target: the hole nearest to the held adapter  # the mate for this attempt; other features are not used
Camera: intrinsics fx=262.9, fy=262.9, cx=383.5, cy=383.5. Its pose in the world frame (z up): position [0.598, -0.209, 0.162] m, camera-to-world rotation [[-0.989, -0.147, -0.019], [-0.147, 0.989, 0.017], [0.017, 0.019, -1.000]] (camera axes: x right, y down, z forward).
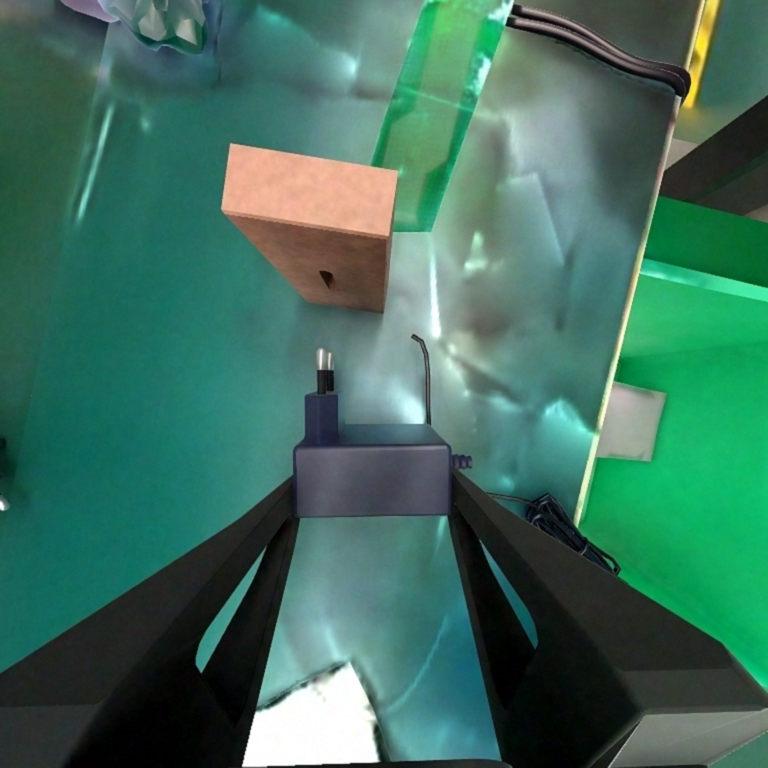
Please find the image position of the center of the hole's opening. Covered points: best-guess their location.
[330, 281]
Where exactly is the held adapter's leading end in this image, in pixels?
[325, 349]
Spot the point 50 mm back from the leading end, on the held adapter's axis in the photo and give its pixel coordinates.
[327, 461]
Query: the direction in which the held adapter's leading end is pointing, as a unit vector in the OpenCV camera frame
[0.00, -1.00, -0.04]
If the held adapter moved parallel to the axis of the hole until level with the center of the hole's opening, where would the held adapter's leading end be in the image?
[335, 281]
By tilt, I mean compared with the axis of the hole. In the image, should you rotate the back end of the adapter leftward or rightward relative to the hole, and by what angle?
Leftward, 9°
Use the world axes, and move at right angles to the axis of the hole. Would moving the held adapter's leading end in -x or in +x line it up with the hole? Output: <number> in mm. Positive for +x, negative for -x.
2.7
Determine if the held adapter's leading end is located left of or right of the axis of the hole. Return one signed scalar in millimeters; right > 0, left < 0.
2.4
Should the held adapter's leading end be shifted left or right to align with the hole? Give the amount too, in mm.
Left, 2.4 mm
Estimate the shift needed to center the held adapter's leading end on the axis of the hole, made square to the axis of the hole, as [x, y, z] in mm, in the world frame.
[2.7, 0.0, -1.4]
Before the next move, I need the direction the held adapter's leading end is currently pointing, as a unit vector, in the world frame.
[0.15, -0.99, 0.02]
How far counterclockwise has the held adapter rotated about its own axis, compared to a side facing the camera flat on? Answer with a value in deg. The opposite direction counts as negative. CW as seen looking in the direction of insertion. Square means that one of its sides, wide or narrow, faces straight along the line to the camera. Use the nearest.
11
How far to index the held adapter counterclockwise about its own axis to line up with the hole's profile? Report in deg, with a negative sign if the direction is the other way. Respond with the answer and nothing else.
0
